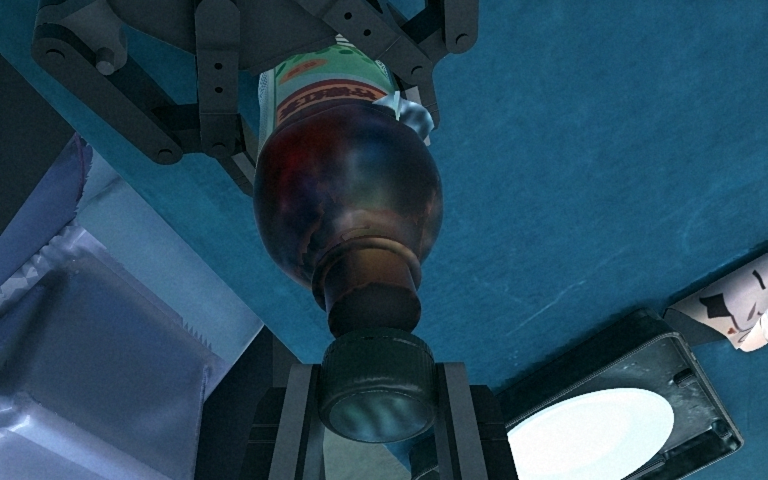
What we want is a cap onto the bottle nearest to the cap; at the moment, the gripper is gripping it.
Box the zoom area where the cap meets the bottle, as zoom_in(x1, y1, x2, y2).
zoom_in(190, 210, 450, 470)
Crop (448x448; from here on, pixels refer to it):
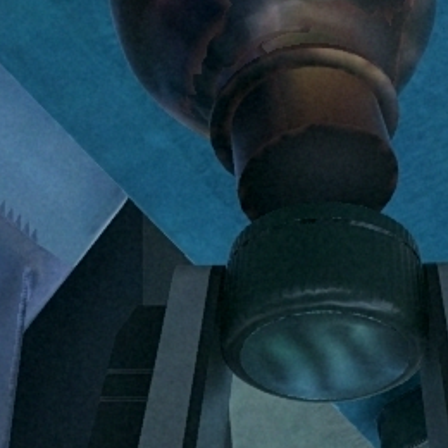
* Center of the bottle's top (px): [319, 185]
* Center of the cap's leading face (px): [324, 261]
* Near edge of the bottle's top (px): [306, 124]
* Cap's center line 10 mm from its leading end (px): [325, 320]
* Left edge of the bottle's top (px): [239, 203]
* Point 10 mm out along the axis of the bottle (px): [330, 232]
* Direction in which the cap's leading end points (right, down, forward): [-0.01, -0.67, 0.74]
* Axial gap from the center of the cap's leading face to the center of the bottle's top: 10.4 mm
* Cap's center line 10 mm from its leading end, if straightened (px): [336, 315]
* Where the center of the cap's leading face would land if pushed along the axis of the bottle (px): [314, 210]
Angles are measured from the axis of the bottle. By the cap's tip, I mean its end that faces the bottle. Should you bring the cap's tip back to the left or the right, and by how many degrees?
The left, 10°
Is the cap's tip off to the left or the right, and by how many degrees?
The right, 10°
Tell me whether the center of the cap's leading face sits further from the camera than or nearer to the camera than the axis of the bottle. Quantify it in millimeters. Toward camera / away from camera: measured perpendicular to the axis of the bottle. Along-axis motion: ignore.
5.3 mm further
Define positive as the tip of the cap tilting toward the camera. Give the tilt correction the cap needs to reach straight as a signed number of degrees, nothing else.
-4
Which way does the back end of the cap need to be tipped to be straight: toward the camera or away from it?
The back end needs to be tipped toward the camera.
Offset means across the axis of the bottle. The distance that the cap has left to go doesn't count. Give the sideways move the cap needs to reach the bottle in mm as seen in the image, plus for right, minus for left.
+1.7 mm
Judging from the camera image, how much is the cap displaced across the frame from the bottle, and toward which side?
1.7 mm toward the left
